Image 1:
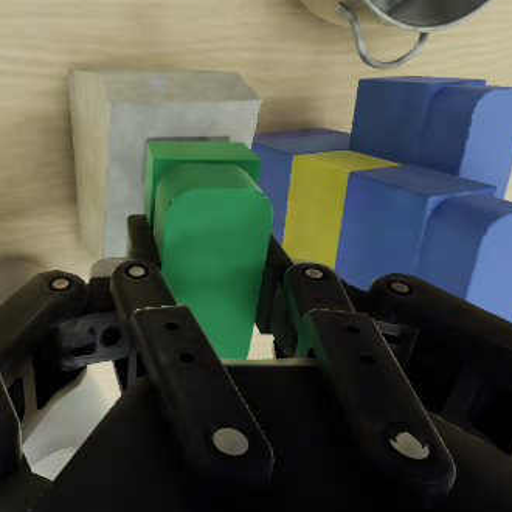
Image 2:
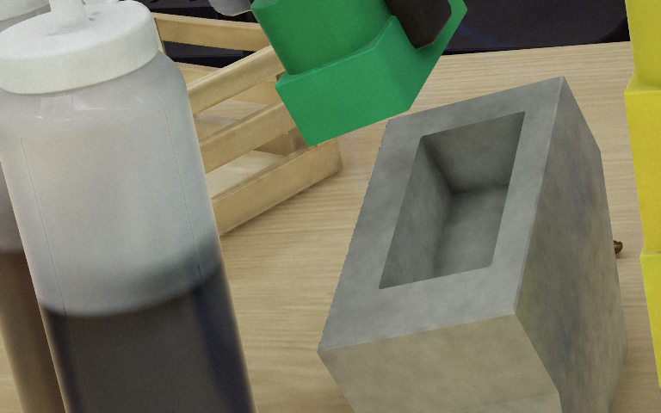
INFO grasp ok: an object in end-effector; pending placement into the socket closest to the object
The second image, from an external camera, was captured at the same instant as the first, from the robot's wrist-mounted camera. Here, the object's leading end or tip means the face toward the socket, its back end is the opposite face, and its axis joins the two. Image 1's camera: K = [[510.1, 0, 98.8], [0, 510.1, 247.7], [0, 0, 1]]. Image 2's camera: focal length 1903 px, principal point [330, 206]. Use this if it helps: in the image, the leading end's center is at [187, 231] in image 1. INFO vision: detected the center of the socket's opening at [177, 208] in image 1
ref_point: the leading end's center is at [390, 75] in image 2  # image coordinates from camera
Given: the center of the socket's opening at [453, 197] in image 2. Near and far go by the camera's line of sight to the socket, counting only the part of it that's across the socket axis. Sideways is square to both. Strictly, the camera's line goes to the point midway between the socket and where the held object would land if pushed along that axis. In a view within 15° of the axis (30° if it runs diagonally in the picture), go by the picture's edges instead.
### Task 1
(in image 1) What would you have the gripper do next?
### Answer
Tilt the object's back end 13° farther from the camera, pivoting on its leading end. Shift the object 15.0 mm farther from the camera. Then slide it straight in.
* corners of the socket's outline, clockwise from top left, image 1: [144, 137], [230, 135], [203, 265], [132, 268]
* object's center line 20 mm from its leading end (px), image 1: [197, 258]
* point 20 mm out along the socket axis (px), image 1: [189, 237]
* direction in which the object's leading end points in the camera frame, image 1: [-0.01, -0.45, 0.89]
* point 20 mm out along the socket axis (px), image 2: [423, 142]
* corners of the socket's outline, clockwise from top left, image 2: [420, 136], [525, 110], [491, 266], [377, 289]
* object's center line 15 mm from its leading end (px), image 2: [364, 28]
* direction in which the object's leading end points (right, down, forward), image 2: [0.47, 0.82, 0.32]
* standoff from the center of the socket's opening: 34.5 mm
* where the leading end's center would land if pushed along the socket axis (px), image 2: [442, 169]
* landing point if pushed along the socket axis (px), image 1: [166, 179]
